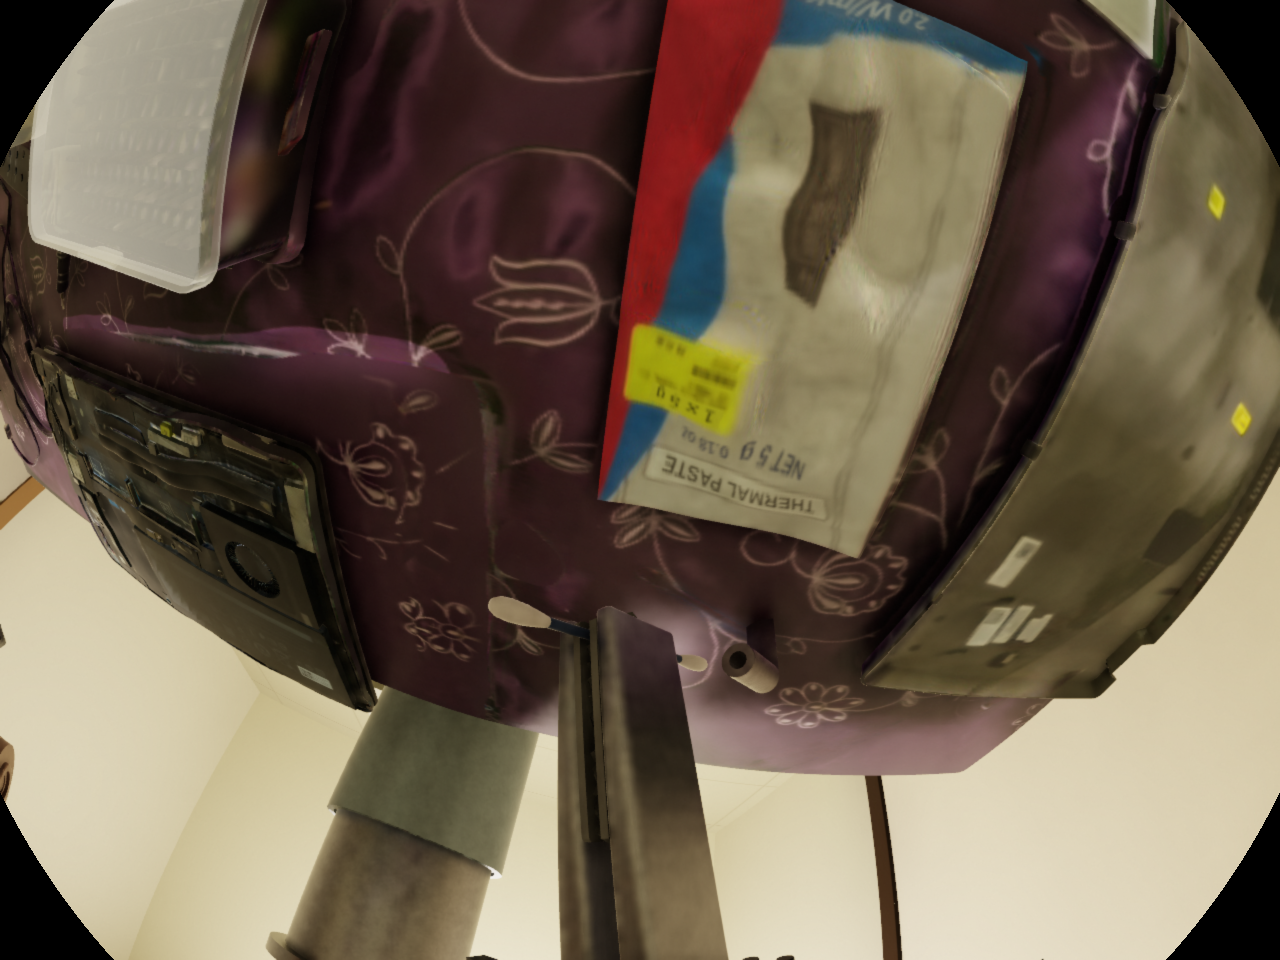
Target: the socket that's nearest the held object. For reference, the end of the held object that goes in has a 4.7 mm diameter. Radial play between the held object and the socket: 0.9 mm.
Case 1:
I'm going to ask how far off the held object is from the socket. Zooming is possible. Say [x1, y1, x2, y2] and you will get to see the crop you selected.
[660, 640, 770, 750]
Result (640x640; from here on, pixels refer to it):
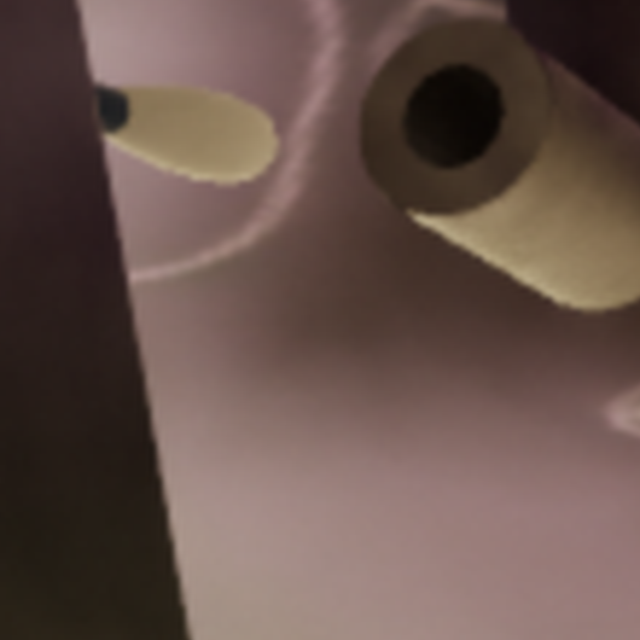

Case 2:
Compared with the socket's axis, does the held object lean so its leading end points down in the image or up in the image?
up

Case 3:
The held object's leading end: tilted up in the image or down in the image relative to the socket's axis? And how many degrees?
8° up

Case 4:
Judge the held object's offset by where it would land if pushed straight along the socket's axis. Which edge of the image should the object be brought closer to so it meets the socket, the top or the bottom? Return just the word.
top

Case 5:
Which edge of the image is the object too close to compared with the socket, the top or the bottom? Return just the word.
bottom

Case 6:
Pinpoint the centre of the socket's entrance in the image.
(452, 116)

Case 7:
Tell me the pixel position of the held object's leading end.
(260, 147)

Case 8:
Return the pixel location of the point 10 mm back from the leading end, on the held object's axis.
(162, 124)

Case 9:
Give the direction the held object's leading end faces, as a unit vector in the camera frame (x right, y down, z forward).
[0.59, 0.42, 0.69]

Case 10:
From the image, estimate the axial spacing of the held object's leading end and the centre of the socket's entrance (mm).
16.6

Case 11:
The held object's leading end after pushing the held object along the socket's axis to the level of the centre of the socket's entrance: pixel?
(390, 224)

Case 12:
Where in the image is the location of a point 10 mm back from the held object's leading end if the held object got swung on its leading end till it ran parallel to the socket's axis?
(171, 94)
